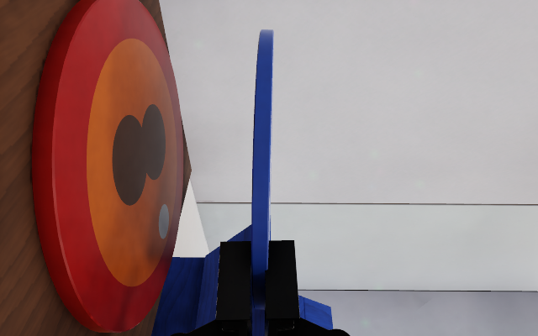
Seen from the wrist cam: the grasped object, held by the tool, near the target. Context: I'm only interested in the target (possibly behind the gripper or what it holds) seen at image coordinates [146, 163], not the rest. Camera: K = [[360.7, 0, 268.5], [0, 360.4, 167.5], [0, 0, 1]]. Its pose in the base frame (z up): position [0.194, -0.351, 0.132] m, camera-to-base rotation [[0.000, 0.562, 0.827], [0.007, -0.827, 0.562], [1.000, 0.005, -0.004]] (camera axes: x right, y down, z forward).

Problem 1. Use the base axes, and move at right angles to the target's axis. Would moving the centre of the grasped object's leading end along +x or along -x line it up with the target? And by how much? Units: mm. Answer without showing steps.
-x, 17.3 mm
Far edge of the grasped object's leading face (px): [263, 168]
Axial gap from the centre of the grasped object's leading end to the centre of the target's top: 33.1 mm
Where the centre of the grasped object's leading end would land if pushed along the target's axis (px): [165, 168]
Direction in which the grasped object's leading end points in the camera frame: [-1.00, -0.02, 0.01]

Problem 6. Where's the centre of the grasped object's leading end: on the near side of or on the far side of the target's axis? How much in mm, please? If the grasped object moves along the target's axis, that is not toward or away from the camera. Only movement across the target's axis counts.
Far side, 19.8 mm

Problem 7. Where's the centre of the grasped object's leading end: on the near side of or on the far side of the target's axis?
Far side

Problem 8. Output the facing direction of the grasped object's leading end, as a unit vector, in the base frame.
[0.00, 0.02, -1.00]
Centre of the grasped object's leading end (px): [259, 169]

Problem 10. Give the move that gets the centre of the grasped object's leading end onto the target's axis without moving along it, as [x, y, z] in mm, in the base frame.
[-17.3, -9.8, 0.0]

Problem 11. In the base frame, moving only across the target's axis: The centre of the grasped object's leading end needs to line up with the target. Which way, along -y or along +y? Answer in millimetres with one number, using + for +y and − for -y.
-9.8
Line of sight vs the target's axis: 71.0°

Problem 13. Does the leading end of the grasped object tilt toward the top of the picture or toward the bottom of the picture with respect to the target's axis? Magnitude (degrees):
Up, 1.0°

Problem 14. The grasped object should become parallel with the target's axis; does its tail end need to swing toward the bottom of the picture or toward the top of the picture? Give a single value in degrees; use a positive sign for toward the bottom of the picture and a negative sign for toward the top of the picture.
-1.0

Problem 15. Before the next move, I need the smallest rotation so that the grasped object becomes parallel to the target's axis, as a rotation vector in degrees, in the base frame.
[-1, 0, 0]
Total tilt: 1.0°
